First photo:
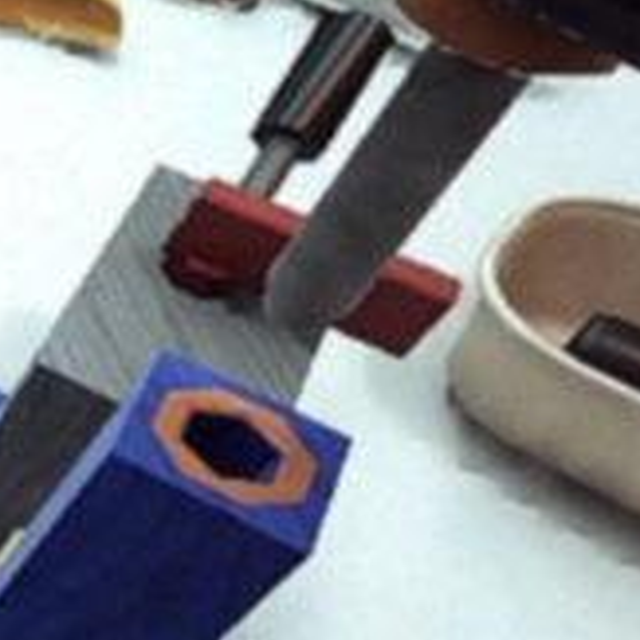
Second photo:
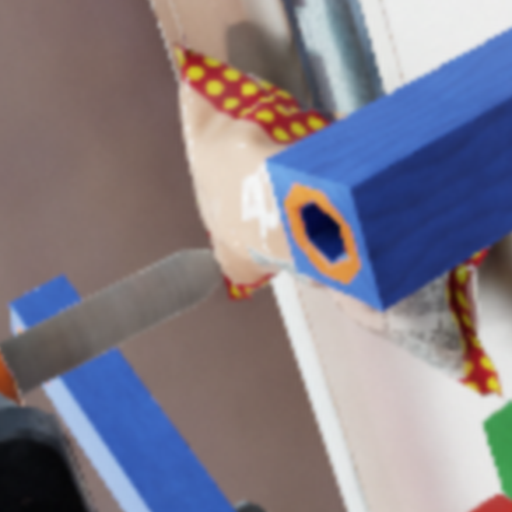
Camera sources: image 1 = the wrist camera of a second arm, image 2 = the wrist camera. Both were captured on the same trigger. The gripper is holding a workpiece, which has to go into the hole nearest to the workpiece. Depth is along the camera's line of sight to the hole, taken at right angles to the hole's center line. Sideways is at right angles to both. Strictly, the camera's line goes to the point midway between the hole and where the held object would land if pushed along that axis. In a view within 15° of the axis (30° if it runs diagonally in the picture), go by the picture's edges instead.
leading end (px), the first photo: [290, 316]
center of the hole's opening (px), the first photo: [232, 444]
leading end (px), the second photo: [214, 264]
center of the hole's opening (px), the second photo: [320, 233]
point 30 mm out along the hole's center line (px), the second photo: [191, 307]
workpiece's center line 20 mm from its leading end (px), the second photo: [121, 312]
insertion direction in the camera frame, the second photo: [0.85, -0.42, 0.31]
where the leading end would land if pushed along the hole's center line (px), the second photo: [302, 214]
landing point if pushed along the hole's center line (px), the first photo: [207, 415]

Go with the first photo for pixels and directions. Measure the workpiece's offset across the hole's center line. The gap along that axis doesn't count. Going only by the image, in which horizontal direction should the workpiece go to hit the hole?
Rightward

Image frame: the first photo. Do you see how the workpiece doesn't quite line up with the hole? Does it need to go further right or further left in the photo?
It needs to go further right.

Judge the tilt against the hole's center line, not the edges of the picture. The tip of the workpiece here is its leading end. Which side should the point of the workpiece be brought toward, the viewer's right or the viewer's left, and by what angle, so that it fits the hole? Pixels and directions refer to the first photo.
The viewer's left, 3°

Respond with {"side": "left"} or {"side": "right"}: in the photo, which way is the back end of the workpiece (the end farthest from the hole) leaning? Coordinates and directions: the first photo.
{"side": "left"}
